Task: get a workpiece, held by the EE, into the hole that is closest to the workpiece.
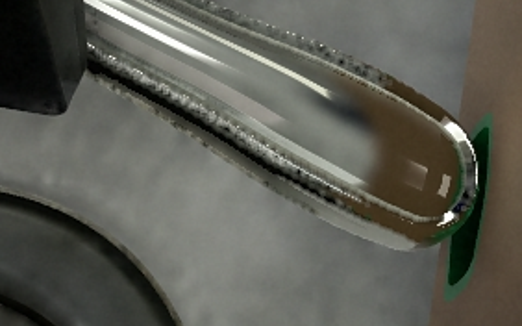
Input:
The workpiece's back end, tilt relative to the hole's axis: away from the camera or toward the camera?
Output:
toward
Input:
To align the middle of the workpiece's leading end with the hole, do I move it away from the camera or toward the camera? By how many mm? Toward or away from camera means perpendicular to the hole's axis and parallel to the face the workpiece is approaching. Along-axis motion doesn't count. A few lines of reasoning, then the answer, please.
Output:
Leading end at (466, 201), hole at (468, 204)
Gap along the axis ≈ 0.6 mm
Pushed straight in, it lands at (470, 202)
Its miss has a component of 1.3 px toward the camera
Scale that way ≈ 2.3 px/mm
Offset = 1.3 / 2.3 = 0.6 mm
Final answer: away, 0.6 mm
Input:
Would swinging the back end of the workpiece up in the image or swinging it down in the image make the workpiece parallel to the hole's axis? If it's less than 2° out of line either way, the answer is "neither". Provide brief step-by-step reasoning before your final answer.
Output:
Leading end at (466, 201)
30 mm back along its center line: (262, 97)
If it were straight, that would be at (240, 130)
The difference has a component of 37.4 px up in the image
At about 8.42 px/mm, that's 37.4 / 8.42 = 4.4 mm
Its back end leans asin(4.4 / 30) = 8° that way, so its leading end points down in the image
Final answer: down
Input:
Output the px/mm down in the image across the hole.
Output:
7.8
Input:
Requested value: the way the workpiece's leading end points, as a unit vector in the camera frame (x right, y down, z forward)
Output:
[0.80, 0.44, 0.42]
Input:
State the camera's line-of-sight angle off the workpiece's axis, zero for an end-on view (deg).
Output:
63°
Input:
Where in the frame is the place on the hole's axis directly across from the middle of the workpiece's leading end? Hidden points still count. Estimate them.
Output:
(464, 202)
